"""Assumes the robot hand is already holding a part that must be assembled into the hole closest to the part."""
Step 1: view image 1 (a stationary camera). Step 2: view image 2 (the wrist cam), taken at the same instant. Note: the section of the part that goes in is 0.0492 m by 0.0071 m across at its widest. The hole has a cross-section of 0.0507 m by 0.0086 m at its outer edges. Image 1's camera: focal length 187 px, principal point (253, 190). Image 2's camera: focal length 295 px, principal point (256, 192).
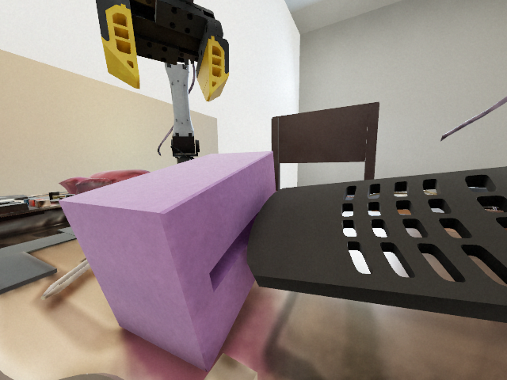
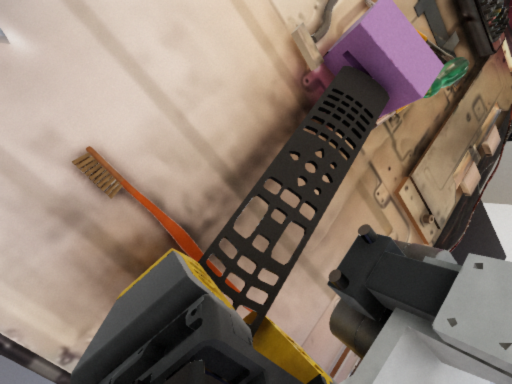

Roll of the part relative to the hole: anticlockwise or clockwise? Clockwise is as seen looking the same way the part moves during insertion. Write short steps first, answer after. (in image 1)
Across its leading end, its midline runs from (254, 220) to (259, 231)
Matched to the hole, that would run from (255, 219) to (258, 233)
So it's rolled about 14° anticlockwise
So: Anticlockwise
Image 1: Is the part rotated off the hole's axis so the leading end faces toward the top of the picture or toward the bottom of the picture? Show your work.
Leading end at (257, 226)
50 mm back along its center line: (397, 225)
If it were straight, that would be at (396, 243)
The difference has a component of 18.1 px toward the top of the picture
At about 3.11 px/mm, that's 18.1 / 3.11 = 5.8 mm
Its rear end leans asin(5.8 / 50) = 7° that way, so its leading end points toward the bottom of the picture
So: Down
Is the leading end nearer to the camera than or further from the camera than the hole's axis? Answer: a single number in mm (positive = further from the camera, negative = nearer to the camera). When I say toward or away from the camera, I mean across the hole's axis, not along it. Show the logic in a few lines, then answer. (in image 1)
Image 1: leading end at (257, 226), hole at (246, 236)
Image 2: leading end at (367, 79), hole at (363, 73)
Let g be the gap along the axis, d the offset away from image 1's camera, and s the offset downward in image 1
s ≈ -5.0 mm
In image 1 it looks 4.2 mm out along the axis: 0.91 g + 0.42 d + 0.01 s = 4.2
In image 2 it looks 5.8 mm across the axis (right is positive): 0.65 d - 0.76 s = 5.8
Solving: g = 3.3 mm, d = 3.1 mm
So: 3.1
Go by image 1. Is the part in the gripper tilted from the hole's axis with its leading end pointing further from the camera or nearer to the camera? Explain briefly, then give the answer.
If it were straight, the part would be seen about 68° from end-on
It's seen about 65° from end-on
Its rear end leans 68 - 65 = 3° nearer to the camera, so its leading end points further from the camera
So: Further
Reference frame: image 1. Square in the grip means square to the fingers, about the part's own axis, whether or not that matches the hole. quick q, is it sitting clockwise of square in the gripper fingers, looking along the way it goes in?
no
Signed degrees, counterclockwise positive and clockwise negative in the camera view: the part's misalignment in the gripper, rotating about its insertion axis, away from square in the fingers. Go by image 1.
26°
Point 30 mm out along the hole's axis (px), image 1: (320, 248)
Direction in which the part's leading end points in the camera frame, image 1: [-0.90, 0.09, 0.43]
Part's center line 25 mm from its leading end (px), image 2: (356, 95)
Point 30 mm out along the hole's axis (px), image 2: (347, 95)
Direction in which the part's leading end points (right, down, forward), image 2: [0.53, -0.73, 0.42]
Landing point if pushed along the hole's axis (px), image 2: (369, 77)
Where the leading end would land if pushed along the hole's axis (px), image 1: (250, 225)
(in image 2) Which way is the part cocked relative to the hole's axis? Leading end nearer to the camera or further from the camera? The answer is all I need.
Further
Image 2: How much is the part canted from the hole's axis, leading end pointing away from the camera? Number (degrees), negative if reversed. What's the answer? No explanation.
7
